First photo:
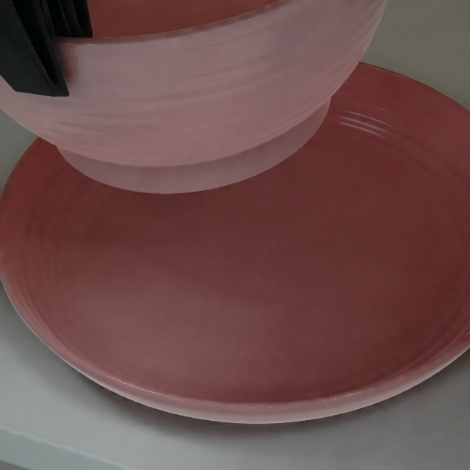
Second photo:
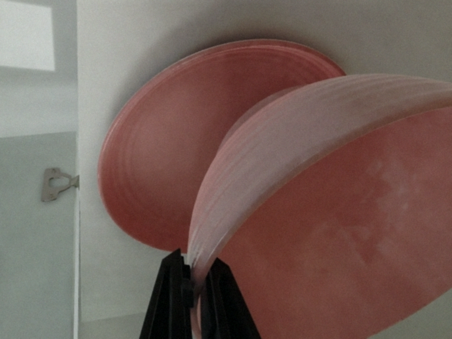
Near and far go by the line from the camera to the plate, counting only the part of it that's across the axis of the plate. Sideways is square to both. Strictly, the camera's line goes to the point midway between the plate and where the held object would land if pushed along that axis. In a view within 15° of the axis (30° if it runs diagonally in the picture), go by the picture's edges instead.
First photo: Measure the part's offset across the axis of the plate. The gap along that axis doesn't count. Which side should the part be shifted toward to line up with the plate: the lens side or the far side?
the lens side
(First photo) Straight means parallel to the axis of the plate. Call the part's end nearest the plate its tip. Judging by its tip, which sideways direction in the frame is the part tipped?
Right
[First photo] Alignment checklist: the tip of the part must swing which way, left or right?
left
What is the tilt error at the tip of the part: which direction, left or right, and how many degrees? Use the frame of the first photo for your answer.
Right, 5°
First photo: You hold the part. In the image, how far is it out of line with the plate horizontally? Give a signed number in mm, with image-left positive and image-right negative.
+21.0 mm
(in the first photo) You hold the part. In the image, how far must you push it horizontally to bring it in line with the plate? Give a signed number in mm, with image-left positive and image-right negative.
-21.0 mm
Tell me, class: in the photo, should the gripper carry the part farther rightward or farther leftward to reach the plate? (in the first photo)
It should carry it farther rightward.
